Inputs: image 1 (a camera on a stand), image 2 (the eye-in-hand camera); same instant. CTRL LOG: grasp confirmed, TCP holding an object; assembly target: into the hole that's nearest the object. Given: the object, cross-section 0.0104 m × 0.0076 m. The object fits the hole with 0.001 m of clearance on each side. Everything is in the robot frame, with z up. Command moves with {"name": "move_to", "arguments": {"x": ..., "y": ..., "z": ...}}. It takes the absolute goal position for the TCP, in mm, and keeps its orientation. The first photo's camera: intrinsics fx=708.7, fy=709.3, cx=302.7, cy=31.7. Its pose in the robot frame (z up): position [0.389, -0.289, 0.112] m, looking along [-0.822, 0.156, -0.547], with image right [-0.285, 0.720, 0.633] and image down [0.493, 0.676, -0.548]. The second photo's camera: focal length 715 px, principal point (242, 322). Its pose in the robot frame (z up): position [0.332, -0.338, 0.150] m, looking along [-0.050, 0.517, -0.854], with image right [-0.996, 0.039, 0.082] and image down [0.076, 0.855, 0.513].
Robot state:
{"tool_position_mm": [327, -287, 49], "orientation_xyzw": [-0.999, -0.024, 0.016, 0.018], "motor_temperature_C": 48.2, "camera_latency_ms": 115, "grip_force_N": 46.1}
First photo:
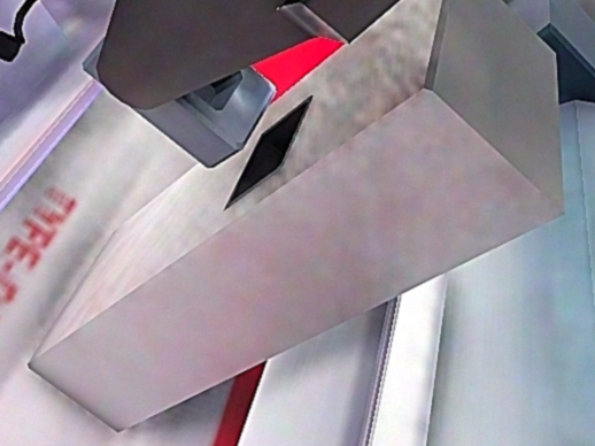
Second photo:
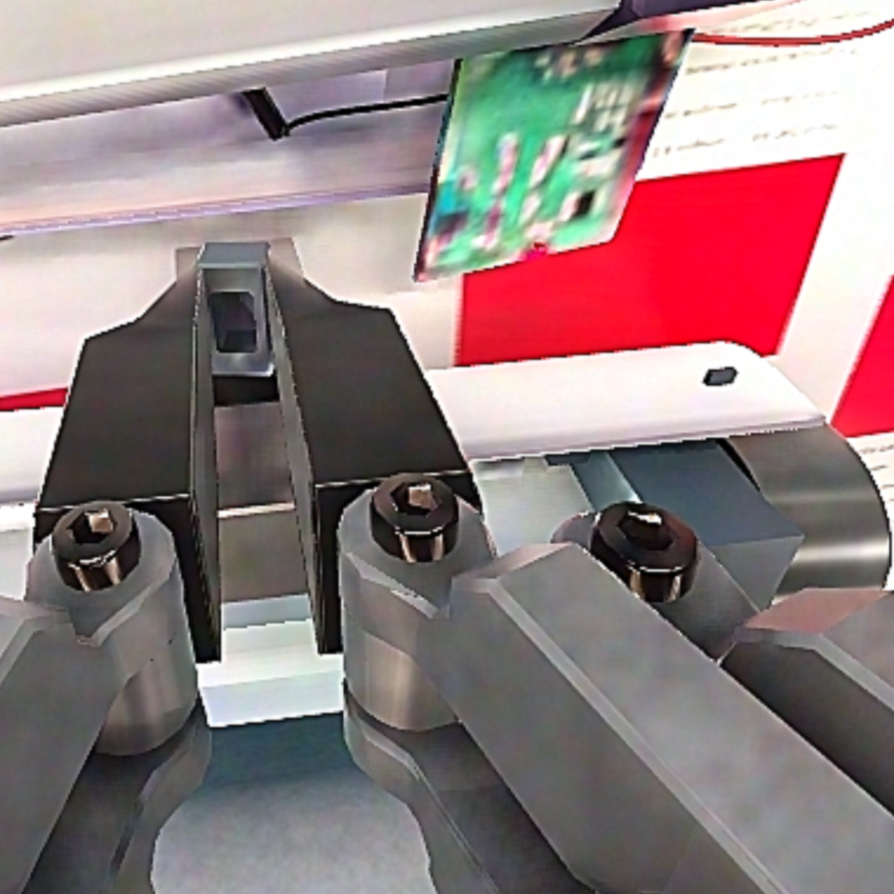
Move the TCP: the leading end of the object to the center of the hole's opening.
{"name": "move_to", "arguments": {"x": 327, "y": -283, "z": 49}}
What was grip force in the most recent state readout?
46.1 N
